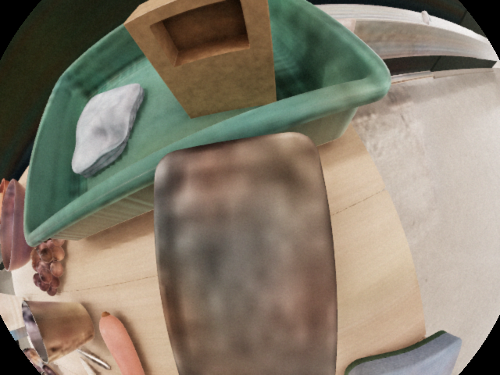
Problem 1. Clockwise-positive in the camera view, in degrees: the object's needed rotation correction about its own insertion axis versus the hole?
-2°

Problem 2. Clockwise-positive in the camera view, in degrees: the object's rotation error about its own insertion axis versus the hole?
2°

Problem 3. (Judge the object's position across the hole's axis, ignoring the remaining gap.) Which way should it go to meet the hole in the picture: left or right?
Left

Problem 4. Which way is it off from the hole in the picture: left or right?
Right

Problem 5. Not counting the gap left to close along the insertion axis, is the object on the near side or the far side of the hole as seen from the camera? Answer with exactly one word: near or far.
far
